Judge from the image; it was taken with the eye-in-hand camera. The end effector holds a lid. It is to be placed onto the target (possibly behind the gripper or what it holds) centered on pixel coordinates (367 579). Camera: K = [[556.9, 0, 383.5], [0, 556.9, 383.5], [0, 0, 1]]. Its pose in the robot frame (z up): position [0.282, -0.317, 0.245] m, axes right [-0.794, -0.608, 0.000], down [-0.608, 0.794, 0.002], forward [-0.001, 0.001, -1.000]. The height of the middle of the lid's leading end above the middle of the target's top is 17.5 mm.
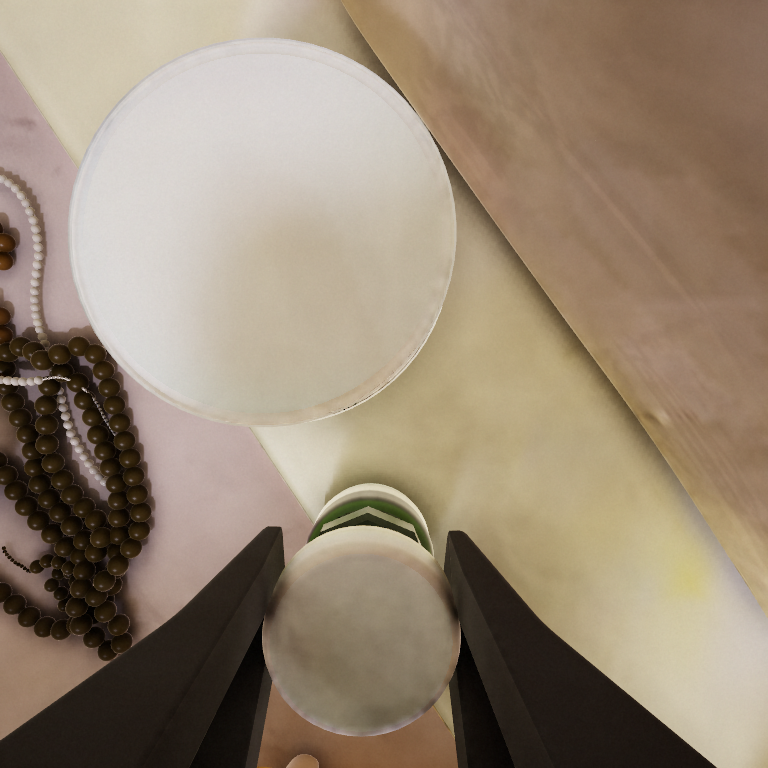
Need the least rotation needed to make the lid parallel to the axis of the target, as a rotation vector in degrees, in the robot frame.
[3, 3, 0]

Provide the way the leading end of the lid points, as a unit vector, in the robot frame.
[0.05, -0.05, -1.00]

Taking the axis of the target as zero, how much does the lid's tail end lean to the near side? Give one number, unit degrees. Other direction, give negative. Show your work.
Leading end at (363, 616)
10 mm back along its center line: (361, 646)
If it were straight, that would be at (360, 642)
The difference has a component of 4.0 px to the far side
At about 6.32 px/mm, that's 4.0 / 6.32 = 0.6 mm
Its tail end leans asin(0.6 / 10) = 3° that way, so its leading end points to the near side
So: -3

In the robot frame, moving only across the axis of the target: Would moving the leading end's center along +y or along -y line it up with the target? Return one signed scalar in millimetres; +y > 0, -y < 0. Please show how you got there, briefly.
Move right ≈ 0.2 mm, along [-0.84, -0.54, 0.00]
Move to the far side ≈ -0.4 mm, along [-0.54, 0.84, 0.00]
y: 0.2 × -0.54 + -0.4 × 0.84 = -0.4 mm
So: -0.4

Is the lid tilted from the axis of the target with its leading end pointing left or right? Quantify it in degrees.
Left, 1°

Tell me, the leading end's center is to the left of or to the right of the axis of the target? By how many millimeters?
Left, 0.2 mm

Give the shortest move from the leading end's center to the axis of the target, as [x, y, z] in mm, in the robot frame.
[0.0, -0.4, 0.0]

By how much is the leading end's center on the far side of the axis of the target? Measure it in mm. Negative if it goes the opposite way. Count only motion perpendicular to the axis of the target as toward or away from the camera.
0.4

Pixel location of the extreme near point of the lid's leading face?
(371, 525)

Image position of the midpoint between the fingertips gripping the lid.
(364, 553)

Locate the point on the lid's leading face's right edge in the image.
(455, 623)

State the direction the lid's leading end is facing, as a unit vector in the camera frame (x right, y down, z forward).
[-0.01, -0.07, 1.00]

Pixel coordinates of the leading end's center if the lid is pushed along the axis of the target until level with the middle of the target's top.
(366, 580)
